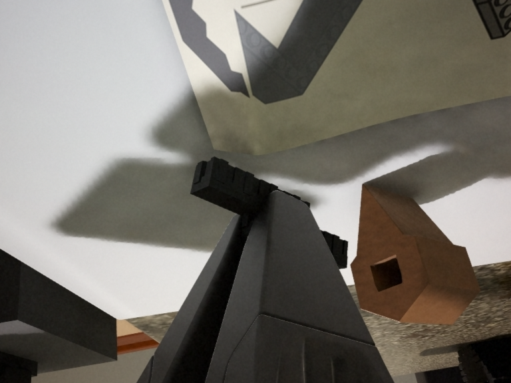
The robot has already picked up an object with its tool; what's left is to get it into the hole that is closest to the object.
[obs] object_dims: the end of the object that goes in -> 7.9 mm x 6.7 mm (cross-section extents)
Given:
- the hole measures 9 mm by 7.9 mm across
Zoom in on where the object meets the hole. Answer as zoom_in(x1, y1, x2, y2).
zoom_in(300, 190, 420, 310)
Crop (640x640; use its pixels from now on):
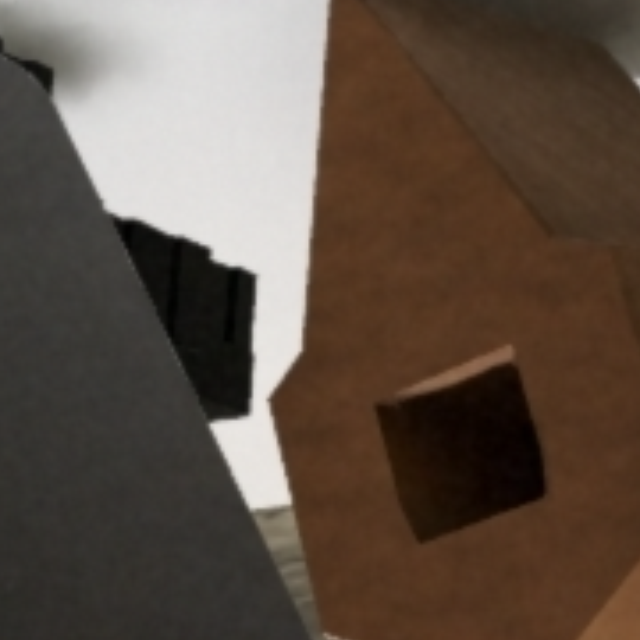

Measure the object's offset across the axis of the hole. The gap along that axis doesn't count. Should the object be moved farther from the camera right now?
Yes

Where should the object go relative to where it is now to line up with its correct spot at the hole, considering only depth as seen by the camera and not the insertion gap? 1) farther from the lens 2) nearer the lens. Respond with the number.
1

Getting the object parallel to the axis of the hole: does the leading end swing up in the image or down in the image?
Up

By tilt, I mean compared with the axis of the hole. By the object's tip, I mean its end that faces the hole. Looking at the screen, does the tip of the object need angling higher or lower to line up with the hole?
Higher

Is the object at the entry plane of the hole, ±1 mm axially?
No

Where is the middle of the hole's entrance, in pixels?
(460, 446)

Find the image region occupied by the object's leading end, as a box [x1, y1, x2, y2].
[141, 276, 266, 436]

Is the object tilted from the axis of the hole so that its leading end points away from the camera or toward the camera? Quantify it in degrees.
Toward, 3.6°

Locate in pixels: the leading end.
(203, 357)

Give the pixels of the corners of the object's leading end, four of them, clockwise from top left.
(154, 299), (266, 276), (256, 419), (141, 436)

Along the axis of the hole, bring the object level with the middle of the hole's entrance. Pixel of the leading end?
(476, 399)

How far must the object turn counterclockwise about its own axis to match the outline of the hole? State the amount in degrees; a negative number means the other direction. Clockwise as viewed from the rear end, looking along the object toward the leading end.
12.5
